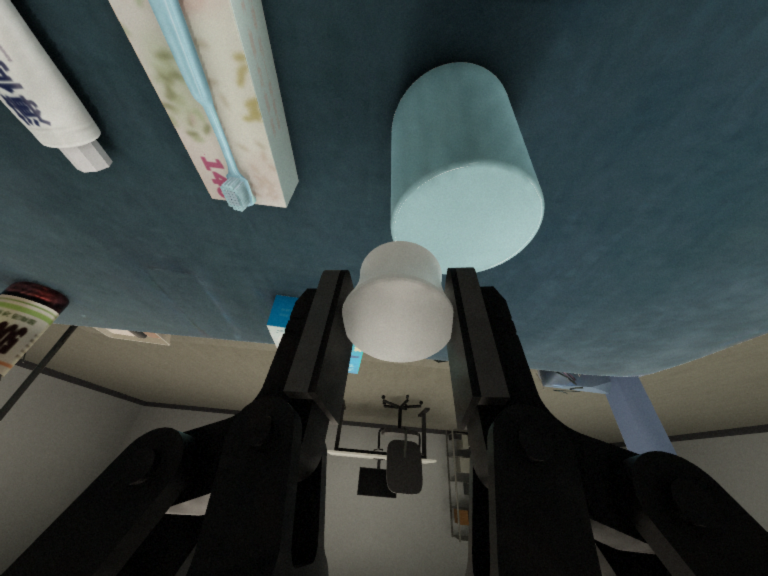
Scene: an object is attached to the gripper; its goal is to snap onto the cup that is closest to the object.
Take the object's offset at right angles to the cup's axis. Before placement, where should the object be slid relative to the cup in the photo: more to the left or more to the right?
It should be slid more to the right.

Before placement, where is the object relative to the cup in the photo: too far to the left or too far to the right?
It's too far to the left.

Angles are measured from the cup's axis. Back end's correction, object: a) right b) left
b

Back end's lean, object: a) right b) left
a

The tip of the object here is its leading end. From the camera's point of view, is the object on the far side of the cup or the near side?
The near side

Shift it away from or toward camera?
Away

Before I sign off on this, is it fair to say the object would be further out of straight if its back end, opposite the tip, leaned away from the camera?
No

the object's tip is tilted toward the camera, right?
no

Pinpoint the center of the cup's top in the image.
(462, 230)

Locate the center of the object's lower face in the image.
(400, 278)

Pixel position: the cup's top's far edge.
(460, 275)

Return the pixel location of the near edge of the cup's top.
(465, 160)

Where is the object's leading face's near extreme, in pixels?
(393, 241)

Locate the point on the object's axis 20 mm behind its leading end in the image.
(397, 318)

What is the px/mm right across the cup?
2.1

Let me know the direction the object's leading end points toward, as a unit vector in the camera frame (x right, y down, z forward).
[0.09, -0.58, 0.81]

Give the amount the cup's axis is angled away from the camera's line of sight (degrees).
42.8 degrees

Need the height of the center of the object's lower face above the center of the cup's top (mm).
44.1 mm

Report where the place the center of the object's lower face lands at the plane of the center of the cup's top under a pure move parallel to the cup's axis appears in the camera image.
(403, 200)

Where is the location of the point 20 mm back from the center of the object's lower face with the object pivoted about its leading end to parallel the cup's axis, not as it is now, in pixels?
(397, 331)
